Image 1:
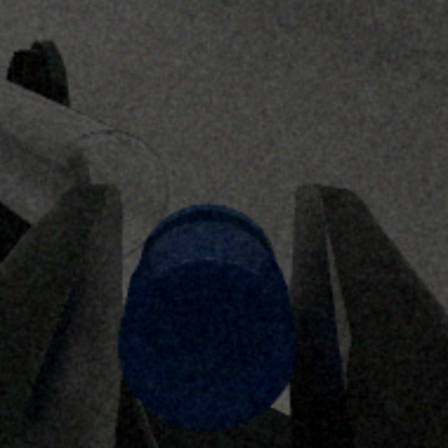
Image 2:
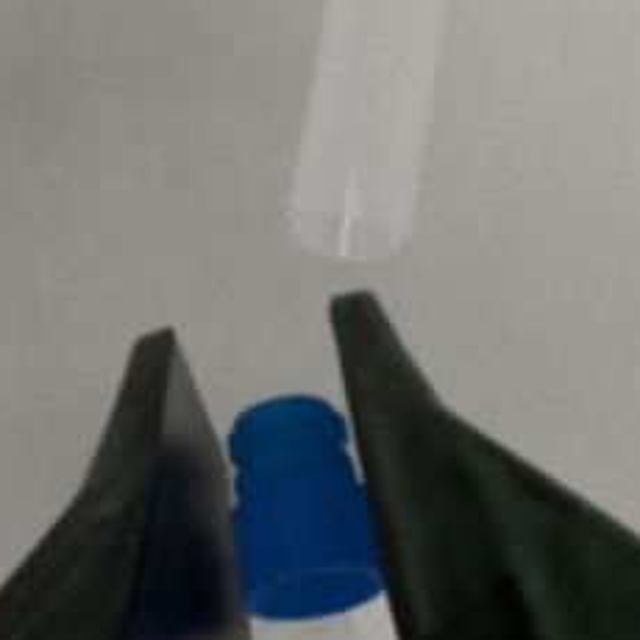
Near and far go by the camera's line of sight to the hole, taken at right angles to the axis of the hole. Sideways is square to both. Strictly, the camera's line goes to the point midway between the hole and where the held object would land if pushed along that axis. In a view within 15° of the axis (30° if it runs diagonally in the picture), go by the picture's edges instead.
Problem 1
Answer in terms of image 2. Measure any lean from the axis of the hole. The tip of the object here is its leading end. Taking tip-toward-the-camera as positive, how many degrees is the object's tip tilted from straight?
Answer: -13.3 degrees
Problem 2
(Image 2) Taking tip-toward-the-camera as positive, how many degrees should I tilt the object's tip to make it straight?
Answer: 13.3 degrees
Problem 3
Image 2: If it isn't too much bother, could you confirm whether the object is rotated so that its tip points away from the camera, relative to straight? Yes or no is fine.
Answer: Yes
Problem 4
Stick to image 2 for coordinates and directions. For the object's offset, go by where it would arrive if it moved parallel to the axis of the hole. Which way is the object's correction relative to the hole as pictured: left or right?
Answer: Right
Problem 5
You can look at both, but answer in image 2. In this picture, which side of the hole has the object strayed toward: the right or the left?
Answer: It has strayed toward the left.
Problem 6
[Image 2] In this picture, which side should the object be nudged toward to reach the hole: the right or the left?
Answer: It should be nudged toward the right.
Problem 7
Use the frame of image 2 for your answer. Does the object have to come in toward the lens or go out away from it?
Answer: out
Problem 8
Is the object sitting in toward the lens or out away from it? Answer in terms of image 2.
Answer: in
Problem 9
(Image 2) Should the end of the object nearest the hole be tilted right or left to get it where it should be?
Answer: right
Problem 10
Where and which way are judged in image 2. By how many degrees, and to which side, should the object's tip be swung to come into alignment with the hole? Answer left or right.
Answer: 18.6 degrees, right
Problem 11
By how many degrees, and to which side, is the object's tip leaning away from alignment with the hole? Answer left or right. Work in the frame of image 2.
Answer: 18.6 degrees, left
